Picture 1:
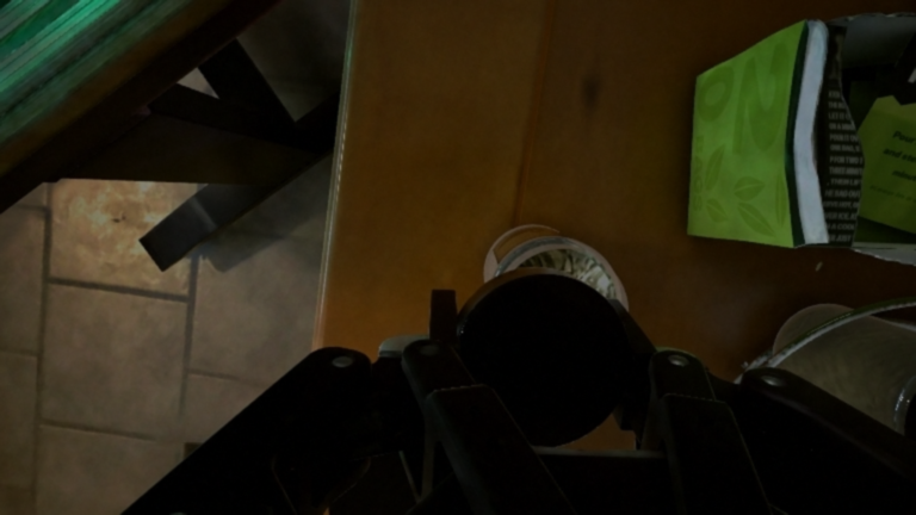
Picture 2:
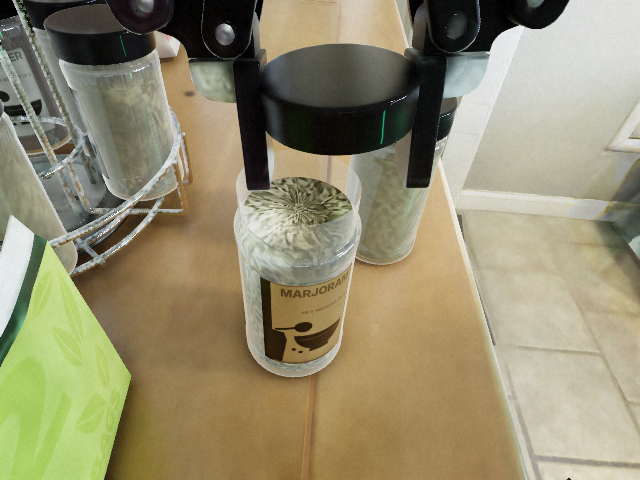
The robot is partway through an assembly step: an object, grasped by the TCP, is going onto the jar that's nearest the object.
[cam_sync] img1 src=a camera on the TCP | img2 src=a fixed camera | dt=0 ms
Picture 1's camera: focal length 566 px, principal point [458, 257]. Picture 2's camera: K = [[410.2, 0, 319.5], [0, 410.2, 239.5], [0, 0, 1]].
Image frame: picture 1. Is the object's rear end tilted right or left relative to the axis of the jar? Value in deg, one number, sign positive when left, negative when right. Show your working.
Leading end at [532, 349]
10 mm back along its center line: [541, 361]
If it were straight, that would be at [537, 360]
The difference has a component of 3.9 px right
At about 4.04 px/mm, that's 3.9 / 4.04 = 1.0 mm
Its rear end leans asin(1.0 / 10) = 6° that way, so its leading end points left
Answer: -6
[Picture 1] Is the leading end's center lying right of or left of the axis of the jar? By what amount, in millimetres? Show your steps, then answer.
Leading end at [532, 349], jar at [556, 306]
Gap along the axis ≈ 32.2 mm
Pushed straight on, it lands at [522, 321]
Its miss has a component of 34.4 px left
Scale that way ≈ 3.12 px/mm
Offset = 34.4 / 3.12 = 11.0 mm
Answer: Left, 11.0 mm
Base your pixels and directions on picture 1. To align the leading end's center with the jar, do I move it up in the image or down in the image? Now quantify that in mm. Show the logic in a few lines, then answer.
Leading end at [532, 349], jar at [556, 306]
Gap along the axis ≈ 32.2 mm
Pushed straight on, it lands at [522, 321]
Its miss has a component of 15.2 px down in the image
Scale that way ≈ 3.05 px/mm
Offset = 15.2 / 3.05 = 5.0 mm
Answer: Up, 5.0 mm
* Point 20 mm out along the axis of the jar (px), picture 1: [567, 320]
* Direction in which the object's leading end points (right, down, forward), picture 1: [-0.07, -0.13, 0.99]
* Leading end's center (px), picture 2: [338, 114]
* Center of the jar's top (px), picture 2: [298, 209]
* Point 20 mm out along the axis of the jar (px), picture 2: [300, 159]
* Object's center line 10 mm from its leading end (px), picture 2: [338, 80]
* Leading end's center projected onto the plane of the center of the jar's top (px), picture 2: [329, 200]
